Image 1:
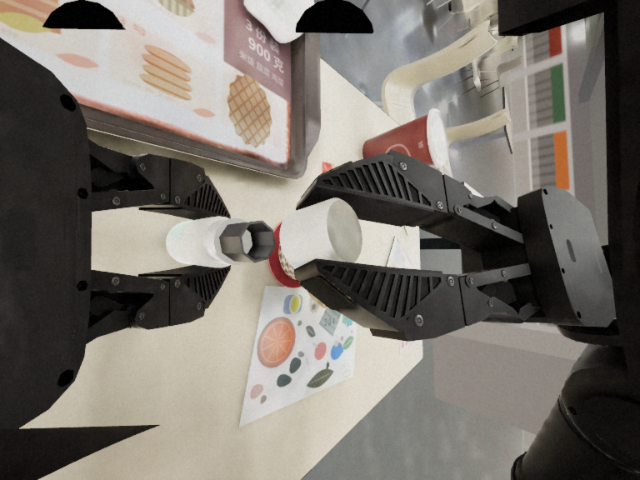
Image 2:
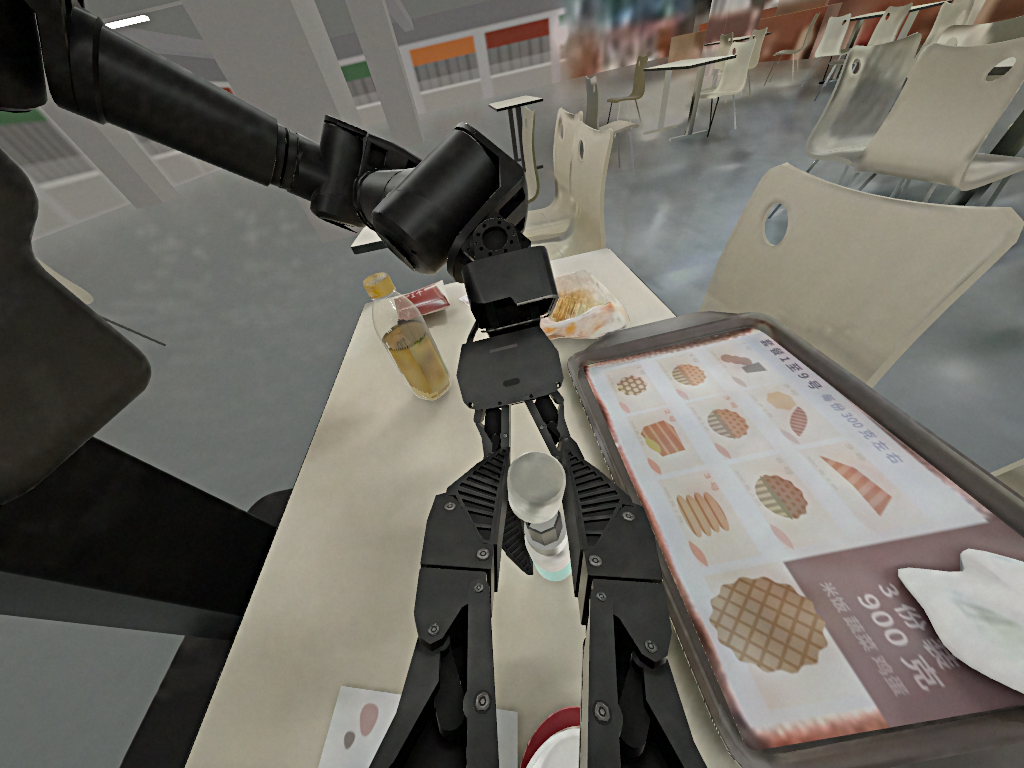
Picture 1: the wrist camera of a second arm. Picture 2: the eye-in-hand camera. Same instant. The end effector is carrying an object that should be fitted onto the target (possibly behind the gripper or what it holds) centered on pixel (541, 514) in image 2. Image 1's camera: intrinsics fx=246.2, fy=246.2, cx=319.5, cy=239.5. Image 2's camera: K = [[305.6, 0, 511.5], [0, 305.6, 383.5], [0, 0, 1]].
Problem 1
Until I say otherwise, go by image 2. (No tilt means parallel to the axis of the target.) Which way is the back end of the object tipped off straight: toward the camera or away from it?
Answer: The back end is tipped toward the camera.

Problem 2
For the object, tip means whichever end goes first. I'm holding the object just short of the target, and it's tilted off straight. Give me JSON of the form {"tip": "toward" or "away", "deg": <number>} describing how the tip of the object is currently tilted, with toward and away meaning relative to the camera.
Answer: {"tip": "away", "deg": 3.9}

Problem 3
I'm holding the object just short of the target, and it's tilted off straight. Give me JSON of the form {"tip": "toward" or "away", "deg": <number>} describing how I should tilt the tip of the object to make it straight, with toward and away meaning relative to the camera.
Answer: {"tip": "toward", "deg": 3.9}

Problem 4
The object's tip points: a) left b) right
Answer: a

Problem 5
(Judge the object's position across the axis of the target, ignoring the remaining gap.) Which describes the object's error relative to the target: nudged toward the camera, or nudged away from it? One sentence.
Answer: It's nudged toward the camera.

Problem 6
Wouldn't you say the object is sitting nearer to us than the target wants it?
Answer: Yes
